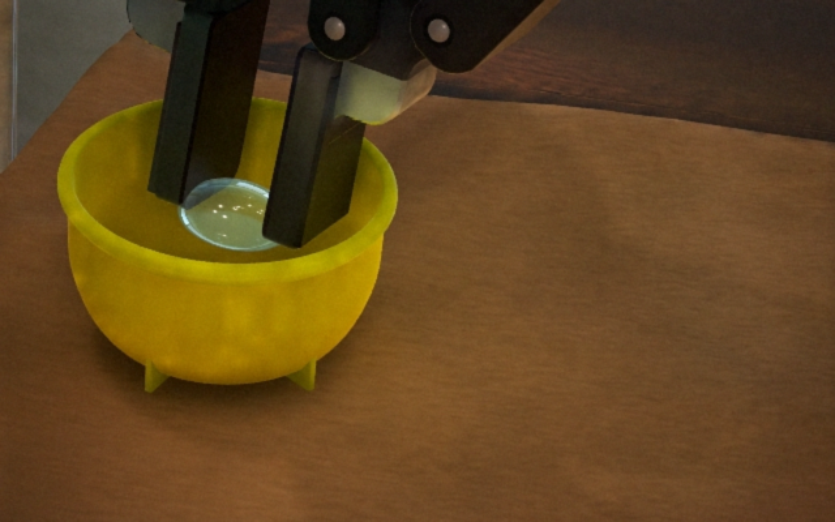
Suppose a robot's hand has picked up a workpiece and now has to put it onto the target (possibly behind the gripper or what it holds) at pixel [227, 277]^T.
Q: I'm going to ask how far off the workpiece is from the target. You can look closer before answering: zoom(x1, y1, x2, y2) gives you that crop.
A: zoom(120, 190, 280, 350)
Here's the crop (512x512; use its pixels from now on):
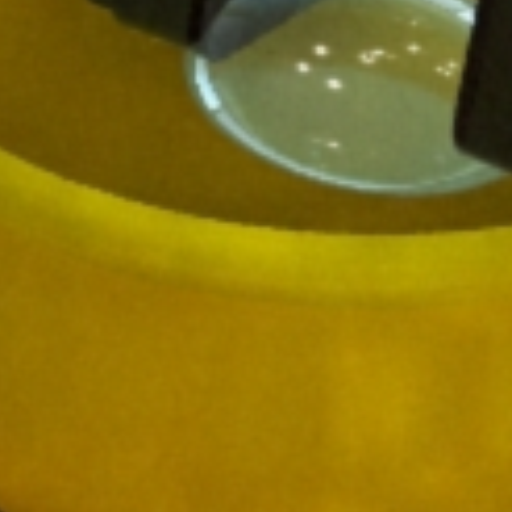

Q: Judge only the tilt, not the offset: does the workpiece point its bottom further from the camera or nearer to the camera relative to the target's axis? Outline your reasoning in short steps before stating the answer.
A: If it were straight, the workpiece would be seen about 58° from end-on
It's seen about 63° from end-on
Its top leans 63 - 58 = 5° further from the camera, so its bottom points nearer to the camera
Final answer: nearer

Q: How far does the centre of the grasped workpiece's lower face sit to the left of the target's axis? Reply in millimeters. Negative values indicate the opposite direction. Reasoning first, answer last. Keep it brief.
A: Bottom at (359, 125), target at (342, 278)
Gap along the axis ≈ 9.7 mm
Pushed straight on, it lands at (352, 272)
Its miss has a component of 9.2 px to the right
Scale that way ≈ 17.73 px/mm
Offset = 9.2 / 17.73 = 0.5 mm
Final answer: -0.5

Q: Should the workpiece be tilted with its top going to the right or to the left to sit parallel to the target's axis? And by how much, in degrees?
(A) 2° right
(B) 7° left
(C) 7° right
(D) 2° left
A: B

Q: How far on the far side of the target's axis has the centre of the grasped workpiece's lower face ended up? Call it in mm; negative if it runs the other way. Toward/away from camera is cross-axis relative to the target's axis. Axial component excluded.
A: 0.7

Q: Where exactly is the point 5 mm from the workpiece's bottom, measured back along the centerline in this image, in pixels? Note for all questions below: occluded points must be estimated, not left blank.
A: (374, 46)

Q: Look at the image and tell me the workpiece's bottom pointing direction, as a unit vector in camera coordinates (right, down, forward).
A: [-0.20, 0.87, 0.46]
